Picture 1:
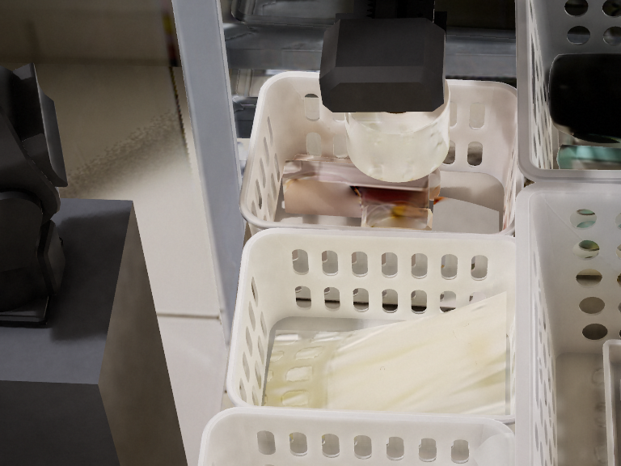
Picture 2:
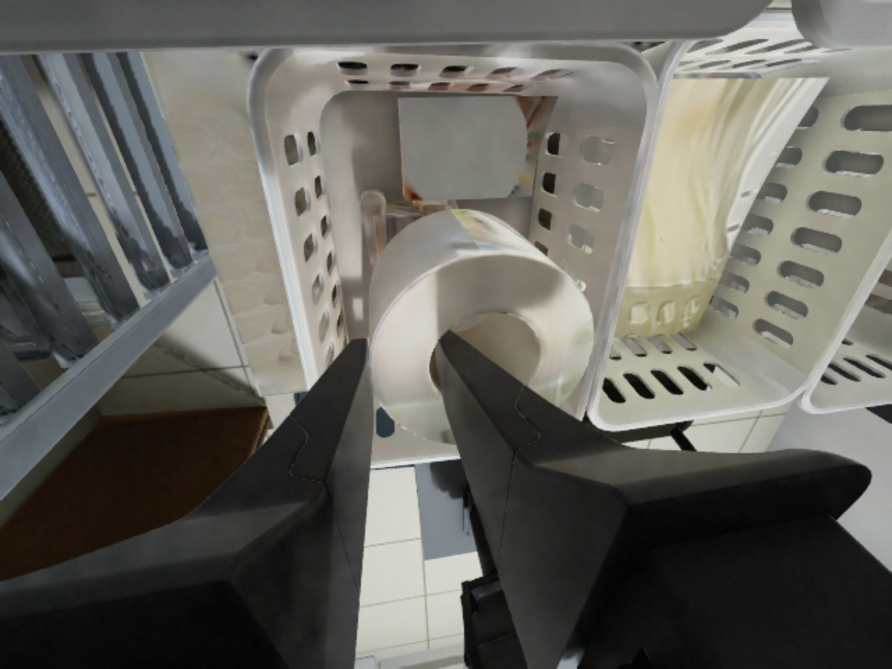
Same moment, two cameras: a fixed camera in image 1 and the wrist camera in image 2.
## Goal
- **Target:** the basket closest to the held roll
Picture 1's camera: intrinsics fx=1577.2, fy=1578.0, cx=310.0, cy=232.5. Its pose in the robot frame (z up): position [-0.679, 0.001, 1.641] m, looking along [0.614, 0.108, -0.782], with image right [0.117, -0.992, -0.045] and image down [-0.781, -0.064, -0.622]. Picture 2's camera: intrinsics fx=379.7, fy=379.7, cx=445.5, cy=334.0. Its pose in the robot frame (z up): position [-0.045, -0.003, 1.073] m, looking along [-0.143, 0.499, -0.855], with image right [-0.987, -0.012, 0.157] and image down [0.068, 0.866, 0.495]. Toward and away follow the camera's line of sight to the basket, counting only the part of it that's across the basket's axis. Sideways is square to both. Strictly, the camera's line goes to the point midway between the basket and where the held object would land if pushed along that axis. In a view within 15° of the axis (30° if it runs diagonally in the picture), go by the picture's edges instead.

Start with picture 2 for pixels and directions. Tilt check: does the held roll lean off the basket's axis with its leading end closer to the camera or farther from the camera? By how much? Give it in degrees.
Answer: 1° closer
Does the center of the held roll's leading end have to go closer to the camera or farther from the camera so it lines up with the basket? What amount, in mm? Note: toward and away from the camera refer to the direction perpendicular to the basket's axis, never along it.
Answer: 8 mm farther
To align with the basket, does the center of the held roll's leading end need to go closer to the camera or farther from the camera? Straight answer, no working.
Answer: farther
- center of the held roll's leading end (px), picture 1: [397, 142]
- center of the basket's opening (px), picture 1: [385, 151]
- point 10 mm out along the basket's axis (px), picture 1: [385, 139]
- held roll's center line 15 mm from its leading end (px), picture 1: [397, 125]
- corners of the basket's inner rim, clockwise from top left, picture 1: [268, 73], [521, 86], [514, 236], [241, 219]
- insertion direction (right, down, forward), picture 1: [0.04, 0.62, 0.78]
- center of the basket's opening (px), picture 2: [463, 308]
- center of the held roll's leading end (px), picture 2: [455, 296]
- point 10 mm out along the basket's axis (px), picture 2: [468, 320]
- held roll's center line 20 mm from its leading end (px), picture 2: [467, 323]
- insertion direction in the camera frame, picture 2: [-0.16, -0.49, 0.85]
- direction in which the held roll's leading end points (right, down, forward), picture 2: [-0.17, -0.51, 0.84]
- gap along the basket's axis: 4 mm
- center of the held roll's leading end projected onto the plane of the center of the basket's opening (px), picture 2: [453, 291]
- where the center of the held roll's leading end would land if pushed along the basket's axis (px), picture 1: [397, 147]
